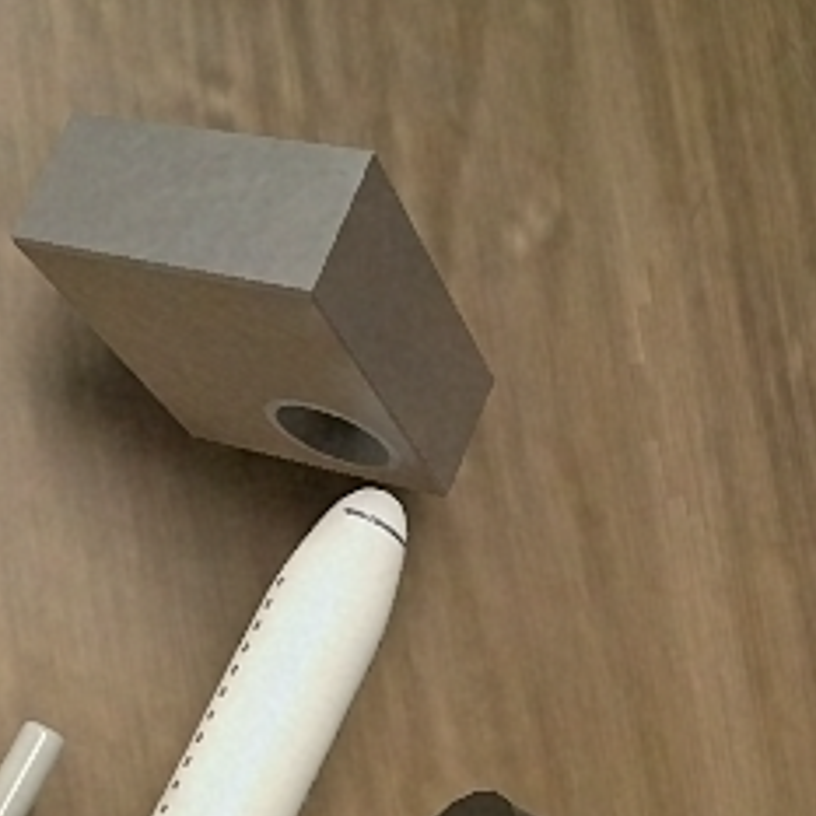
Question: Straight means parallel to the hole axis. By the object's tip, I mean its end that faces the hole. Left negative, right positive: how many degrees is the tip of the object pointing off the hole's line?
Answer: 3.2°
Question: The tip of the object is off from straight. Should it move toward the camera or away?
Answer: toward
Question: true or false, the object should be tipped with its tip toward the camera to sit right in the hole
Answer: true
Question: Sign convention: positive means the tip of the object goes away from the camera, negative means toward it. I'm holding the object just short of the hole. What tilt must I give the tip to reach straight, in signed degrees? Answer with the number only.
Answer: -4.5
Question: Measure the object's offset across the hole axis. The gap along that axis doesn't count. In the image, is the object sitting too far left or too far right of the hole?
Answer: Right
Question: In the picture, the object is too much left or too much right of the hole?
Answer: Too much right
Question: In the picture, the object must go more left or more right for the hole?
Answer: More left
